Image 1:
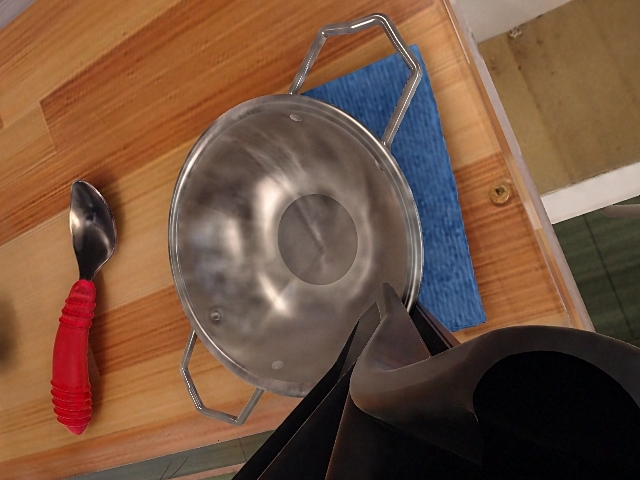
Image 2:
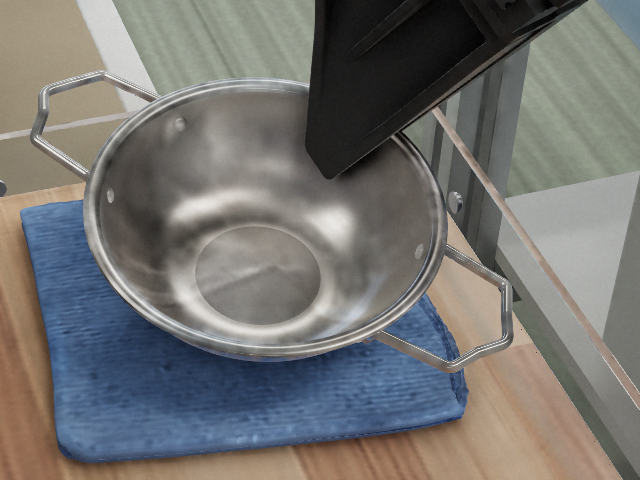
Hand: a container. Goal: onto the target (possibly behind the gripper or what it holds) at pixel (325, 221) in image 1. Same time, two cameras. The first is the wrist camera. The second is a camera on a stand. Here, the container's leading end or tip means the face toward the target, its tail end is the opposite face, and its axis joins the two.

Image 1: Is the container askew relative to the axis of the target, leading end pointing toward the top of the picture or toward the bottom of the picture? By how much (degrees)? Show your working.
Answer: Leading end at [316, 239]
30 mm back along its center line: [270, 250]
If it were straight, that would be at [283, 246]
The difference has a component of 2.2 px toward the bottom of the picture
At about 3.15 px/mm, that's 2.2 / 3.15 = 0.7 mm
Its tail end leans asin(0.7 / 30) = 1° that way, so its leading end points toward the top of the picture
=> up, 1°
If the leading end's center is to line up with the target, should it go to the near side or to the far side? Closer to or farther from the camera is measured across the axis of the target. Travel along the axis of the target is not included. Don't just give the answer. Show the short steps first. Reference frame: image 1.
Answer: Image 1: leading end at [316, 239], target at [325, 221]
Image 2: leading end at [257, 275], target at [232, 300]
Let g be the gap along the axis, d the offset away from image 1's camera, and s the offset downward in image 1
s ≈ 6.7 mm
In image 1 it looks 4.0 mm out along the axis: 0.32 g + 0.94 d - 0.06 s = 4.0
In image 2 it looks 7.2 mm out along the axis: 0.73 g - 0.68 d + 0.07 s = 7.2
Solving: g = 10.3 mm, d = 1.2 mm
=> near side
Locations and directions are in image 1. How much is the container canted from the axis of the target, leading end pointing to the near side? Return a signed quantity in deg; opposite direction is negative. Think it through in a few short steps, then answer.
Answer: If it were straight, the container would be seen about 20° from end-on
It's seen about 30° from end-on
Its tail end leans 30 - 20 = 10° to the far side, so its leading end points to the near side
=> 10
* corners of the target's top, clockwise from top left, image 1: [189, 133], [420, 40], [495, 331], [247, 368]
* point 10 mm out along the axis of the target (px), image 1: [316, 222]
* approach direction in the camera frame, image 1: [0.33, -0.07, 0.94]
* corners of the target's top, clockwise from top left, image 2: [19, 203], [371, 166], [470, 409], [62, 465]
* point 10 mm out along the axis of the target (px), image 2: [233, 274]
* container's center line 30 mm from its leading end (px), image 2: [265, 205]
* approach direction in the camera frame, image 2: [-0.06, 0.75, 0.66]
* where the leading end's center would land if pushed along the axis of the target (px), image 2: [256, 302]
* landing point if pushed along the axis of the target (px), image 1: [324, 238]
